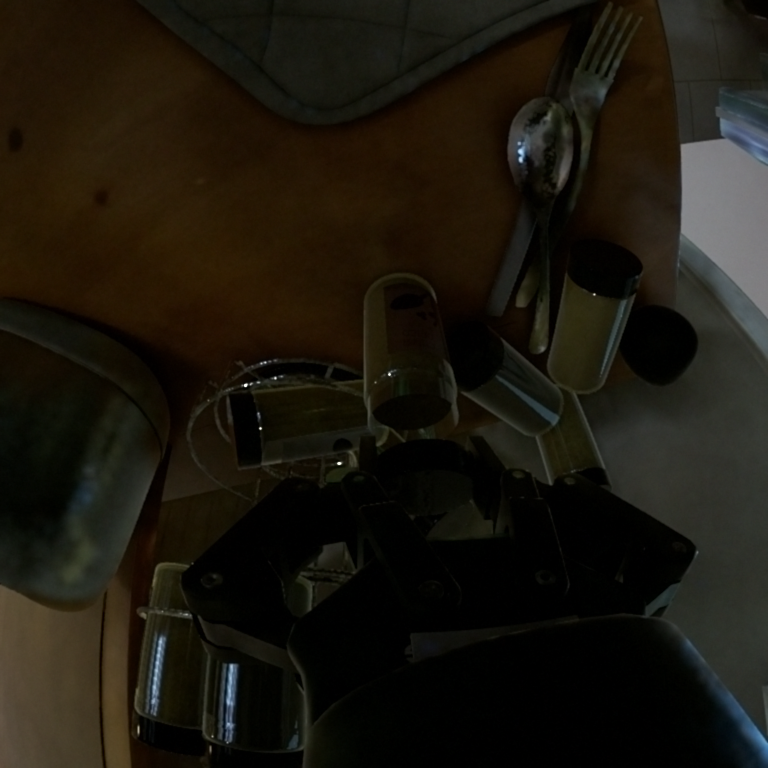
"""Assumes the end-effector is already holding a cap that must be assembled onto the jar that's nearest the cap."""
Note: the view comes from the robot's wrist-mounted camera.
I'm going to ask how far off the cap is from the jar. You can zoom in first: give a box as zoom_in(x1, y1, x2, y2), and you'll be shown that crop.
zoom_in(310, 340, 520, 550)
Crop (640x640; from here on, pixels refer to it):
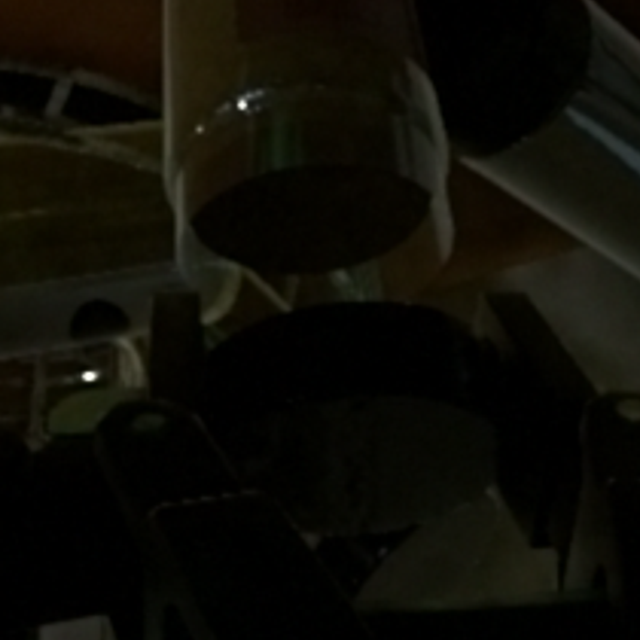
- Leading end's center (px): [347, 387]
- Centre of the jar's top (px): [310, 203]
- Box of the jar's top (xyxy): [184, 118, 434, 275]
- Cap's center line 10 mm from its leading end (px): [352, 450]
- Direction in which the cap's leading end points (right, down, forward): [-0.01, -0.73, 0.68]
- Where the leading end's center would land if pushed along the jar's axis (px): [330, 235]
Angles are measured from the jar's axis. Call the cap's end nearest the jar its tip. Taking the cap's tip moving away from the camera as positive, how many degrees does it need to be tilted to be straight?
-2°
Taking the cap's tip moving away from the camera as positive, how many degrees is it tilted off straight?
2°
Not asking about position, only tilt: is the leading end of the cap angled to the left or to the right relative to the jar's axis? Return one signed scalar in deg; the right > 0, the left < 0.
+1
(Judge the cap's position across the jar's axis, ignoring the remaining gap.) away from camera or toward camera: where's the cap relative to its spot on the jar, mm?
away from camera, 8.5 mm
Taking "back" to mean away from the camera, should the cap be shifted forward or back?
forward
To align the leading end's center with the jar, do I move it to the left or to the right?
Left
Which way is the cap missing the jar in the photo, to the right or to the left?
It's missing it to the right.
